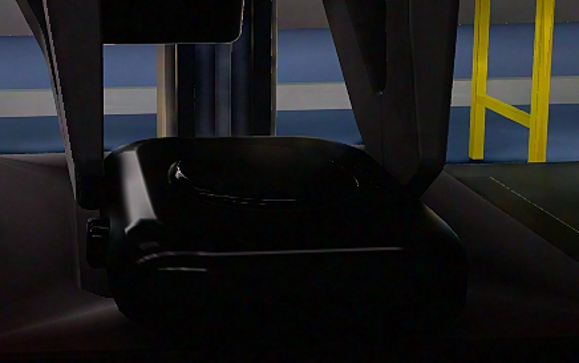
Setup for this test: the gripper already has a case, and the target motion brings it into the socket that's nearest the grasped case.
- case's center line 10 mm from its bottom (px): [259, 179]
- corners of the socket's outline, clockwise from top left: [65, 171], [340, 163], [480, 289], [69, 301]
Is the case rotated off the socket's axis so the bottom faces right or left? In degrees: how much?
left, 1°
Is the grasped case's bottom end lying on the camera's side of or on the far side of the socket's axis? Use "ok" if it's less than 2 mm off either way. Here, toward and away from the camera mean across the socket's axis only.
camera's side
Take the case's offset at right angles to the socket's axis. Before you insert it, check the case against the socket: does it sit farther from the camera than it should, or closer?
Closer
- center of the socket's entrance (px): [232, 218]
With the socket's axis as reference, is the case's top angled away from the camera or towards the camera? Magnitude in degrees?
towards, 1°
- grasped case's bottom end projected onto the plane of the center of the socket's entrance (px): [257, 265]
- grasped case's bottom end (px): [257, 255]
